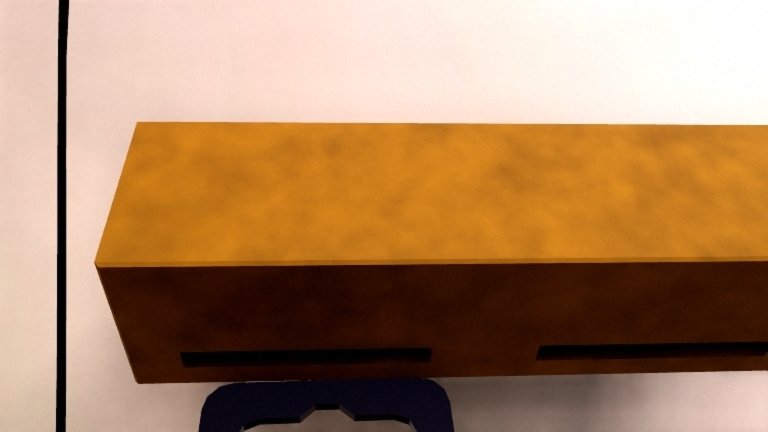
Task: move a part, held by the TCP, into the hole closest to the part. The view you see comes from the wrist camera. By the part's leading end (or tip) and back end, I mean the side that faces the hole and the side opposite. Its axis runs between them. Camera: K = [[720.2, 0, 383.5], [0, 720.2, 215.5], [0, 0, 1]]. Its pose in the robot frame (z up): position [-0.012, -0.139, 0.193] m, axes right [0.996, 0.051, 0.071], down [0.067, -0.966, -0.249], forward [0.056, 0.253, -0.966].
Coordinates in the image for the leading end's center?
(327, 382)
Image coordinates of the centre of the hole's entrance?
(308, 357)
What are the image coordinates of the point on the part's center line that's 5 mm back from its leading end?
(327, 408)
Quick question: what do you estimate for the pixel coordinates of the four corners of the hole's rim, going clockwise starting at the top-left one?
(179, 352), (432, 347), (430, 362), (183, 367)
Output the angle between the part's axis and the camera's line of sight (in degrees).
57 degrees
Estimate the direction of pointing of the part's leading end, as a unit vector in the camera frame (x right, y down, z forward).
[-0.06, -0.69, 0.72]
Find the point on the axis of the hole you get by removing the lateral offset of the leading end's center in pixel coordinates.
(307, 384)
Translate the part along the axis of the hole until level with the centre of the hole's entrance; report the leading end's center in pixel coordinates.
(327, 356)
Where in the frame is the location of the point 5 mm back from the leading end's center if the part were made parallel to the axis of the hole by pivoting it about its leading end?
(327, 408)
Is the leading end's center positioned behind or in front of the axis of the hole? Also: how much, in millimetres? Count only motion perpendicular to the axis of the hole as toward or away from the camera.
In front, 0.4 mm
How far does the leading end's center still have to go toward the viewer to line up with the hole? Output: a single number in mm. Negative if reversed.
-0.4
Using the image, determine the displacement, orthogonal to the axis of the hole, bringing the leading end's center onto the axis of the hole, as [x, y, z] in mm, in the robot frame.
[-3.3, -0.4, -0.3]
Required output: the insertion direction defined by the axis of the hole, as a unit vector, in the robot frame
[-0.06, 0.86, -0.51]
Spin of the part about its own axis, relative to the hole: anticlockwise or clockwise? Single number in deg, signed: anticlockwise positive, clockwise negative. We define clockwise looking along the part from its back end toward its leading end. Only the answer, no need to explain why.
1
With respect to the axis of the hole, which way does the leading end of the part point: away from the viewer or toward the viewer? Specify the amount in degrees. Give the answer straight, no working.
Away, 1 degree
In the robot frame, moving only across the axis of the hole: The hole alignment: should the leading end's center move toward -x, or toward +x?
-x
